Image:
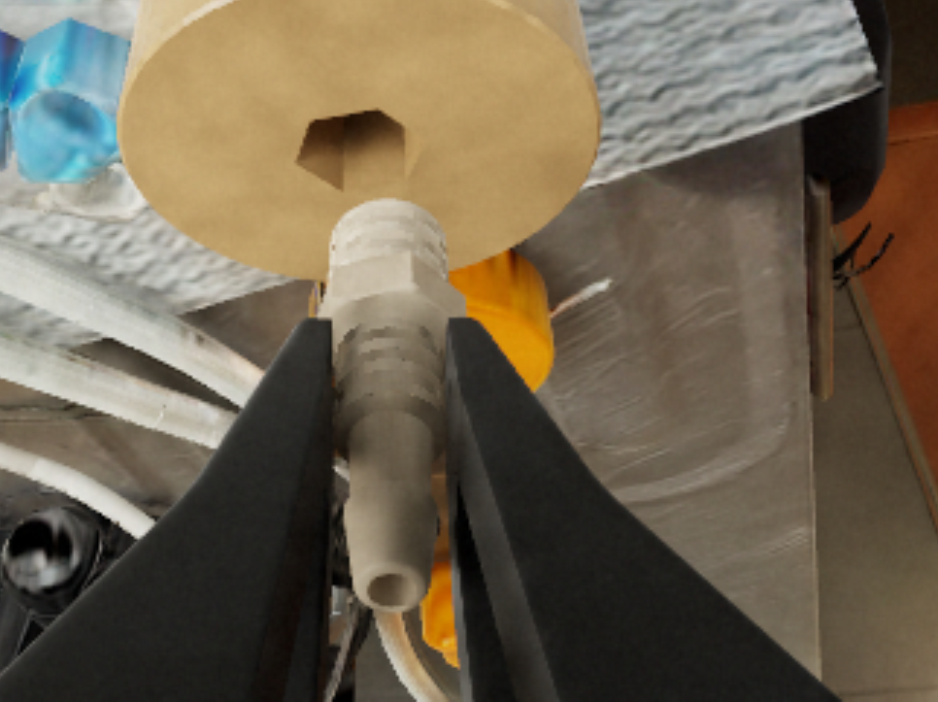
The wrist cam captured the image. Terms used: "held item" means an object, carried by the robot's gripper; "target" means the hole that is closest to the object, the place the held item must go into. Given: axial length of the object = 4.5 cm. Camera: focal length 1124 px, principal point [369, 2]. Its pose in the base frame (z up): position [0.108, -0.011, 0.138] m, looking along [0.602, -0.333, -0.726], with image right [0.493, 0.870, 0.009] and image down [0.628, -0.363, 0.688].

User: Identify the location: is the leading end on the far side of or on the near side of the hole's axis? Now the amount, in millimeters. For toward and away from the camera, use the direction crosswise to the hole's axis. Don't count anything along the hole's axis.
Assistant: 5.3 mm to the near side

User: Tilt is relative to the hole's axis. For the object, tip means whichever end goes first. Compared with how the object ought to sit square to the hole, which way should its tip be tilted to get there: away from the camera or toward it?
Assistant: Toward it

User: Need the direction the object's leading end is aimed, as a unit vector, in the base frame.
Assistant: [0.27, -0.14, -0.95]

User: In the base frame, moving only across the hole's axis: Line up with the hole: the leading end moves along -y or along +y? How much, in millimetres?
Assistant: 5.5 mm -y

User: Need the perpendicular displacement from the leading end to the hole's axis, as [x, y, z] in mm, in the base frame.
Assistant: [3.0, -5.5, 0.0]

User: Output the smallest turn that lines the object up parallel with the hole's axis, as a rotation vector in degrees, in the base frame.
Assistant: [8, 16, 0]

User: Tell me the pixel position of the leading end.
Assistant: [388, 243]

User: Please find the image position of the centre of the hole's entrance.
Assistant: [359, 152]

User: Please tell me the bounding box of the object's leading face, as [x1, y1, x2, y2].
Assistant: [330, 195, 446, 288]

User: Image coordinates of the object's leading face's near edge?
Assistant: [388, 195]

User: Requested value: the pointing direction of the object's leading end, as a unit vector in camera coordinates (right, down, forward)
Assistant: [0.01, -0.43, 0.90]

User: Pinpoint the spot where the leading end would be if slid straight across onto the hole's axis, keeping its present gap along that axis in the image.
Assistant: [360, 269]

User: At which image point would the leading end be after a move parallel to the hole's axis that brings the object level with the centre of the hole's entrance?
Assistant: [385, 125]

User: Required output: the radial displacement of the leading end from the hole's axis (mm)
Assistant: 6.2
